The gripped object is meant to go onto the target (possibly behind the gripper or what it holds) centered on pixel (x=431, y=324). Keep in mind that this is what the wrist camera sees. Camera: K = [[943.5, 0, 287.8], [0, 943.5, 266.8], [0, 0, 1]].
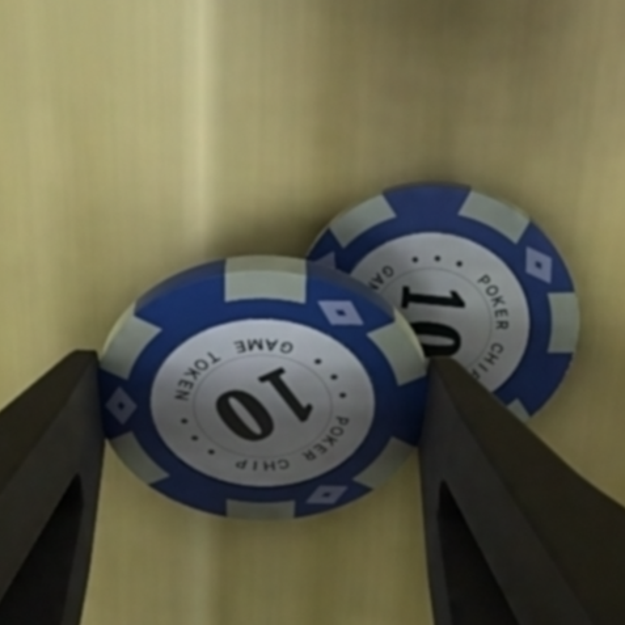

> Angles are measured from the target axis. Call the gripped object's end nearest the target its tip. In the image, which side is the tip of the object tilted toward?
Left
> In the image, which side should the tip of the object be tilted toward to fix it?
Right
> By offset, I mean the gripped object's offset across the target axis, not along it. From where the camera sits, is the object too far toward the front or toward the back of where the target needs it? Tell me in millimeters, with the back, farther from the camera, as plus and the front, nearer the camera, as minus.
+5 mm
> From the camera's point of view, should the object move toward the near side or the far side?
Toward the near side.
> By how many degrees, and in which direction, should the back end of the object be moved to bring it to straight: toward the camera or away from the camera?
12°, toward the camera
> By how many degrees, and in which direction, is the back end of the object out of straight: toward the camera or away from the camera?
12°, away from the camera
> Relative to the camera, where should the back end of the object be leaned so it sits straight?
Toward the camera
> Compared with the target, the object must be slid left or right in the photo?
Right
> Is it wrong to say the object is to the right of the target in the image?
Yes
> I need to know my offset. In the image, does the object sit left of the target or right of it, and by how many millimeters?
Left of it, 19 mm
